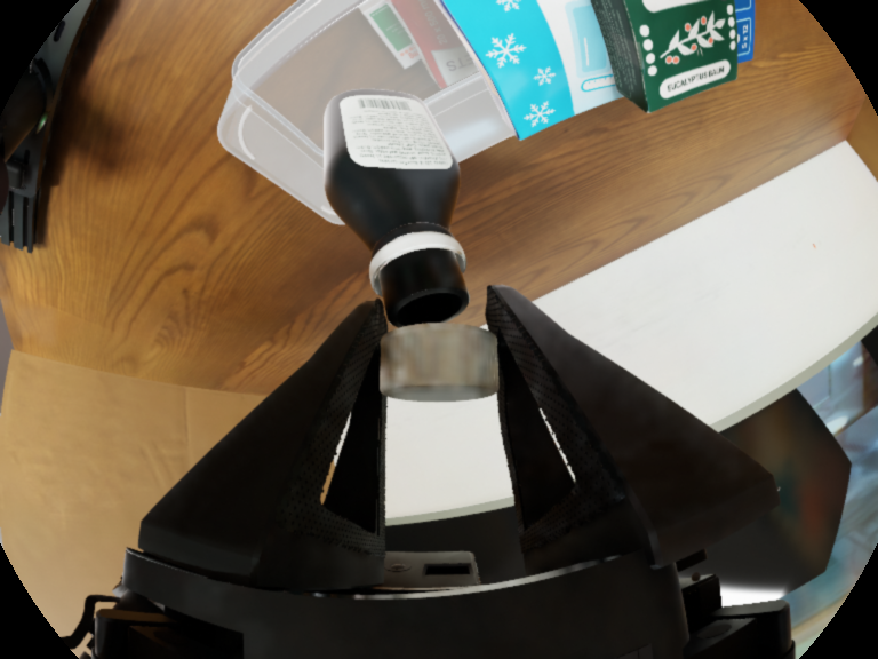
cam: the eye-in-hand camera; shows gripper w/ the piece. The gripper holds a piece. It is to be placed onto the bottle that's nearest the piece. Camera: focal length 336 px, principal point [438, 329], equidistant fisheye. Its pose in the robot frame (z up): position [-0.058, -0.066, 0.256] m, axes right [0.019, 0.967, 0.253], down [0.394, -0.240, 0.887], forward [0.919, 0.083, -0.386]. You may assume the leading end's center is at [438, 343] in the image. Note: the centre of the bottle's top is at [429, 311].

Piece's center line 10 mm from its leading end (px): [439, 380]
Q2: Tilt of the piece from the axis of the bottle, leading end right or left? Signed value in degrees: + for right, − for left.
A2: 14
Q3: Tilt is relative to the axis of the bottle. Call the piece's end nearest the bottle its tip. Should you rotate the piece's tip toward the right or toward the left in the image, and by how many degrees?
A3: Toward the left, 14°
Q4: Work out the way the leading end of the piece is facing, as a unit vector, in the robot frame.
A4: [-0.06, 0.24, -0.97]
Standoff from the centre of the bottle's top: 11.9 mm
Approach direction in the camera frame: [-0.25, -0.89, 0.39]
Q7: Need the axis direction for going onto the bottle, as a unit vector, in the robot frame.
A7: [0.00, 0.00, -1.00]
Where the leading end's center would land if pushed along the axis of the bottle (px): [428, 304]
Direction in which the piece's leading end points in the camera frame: [-0.01, -0.94, 0.34]
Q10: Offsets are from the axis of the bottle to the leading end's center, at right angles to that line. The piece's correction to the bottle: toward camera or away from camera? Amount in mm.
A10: Away from camera, 4.7 mm.
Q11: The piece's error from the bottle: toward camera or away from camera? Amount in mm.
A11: Toward camera, 4.7 mm.
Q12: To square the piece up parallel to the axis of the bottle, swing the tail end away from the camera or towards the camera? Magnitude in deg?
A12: Towards, 3°
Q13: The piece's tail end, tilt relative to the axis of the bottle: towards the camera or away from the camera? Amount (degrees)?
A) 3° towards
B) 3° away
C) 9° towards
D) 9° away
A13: B
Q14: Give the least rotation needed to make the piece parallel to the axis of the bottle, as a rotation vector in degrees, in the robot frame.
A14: [-14, -4, 0]
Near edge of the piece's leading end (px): [432, 322]
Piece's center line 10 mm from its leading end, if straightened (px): [448, 378]
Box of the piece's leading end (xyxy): [381, 322, 497, 357]
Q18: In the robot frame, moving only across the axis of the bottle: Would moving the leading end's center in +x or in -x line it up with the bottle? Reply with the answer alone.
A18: +x
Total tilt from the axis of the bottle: 15°
